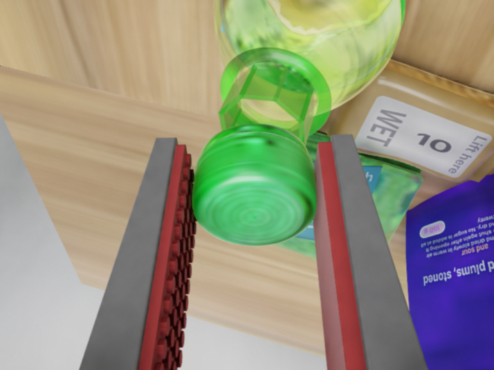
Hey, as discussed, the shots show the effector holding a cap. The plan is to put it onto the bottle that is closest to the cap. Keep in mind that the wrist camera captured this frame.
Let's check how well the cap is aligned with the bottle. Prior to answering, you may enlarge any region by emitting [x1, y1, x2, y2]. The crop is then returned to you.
[100, 80, 320, 300]
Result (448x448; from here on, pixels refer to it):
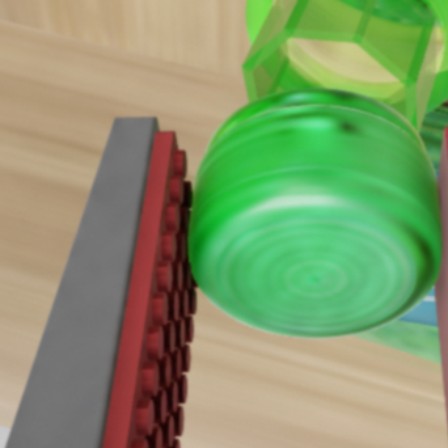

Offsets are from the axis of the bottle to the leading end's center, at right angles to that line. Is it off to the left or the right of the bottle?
right

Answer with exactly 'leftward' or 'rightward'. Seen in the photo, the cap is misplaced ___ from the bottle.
rightward
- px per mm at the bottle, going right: 7.7

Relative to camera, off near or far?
Far

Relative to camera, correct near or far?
Near
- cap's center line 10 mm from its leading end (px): (315, 230)

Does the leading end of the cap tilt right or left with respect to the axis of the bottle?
left

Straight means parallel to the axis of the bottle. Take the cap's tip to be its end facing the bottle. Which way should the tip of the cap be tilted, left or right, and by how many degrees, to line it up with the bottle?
Right, 15 degrees
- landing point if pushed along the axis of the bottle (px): (333, 121)
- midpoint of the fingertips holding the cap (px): (315, 203)
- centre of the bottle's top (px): (329, 103)
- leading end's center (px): (315, 169)
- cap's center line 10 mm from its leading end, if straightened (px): (293, 227)
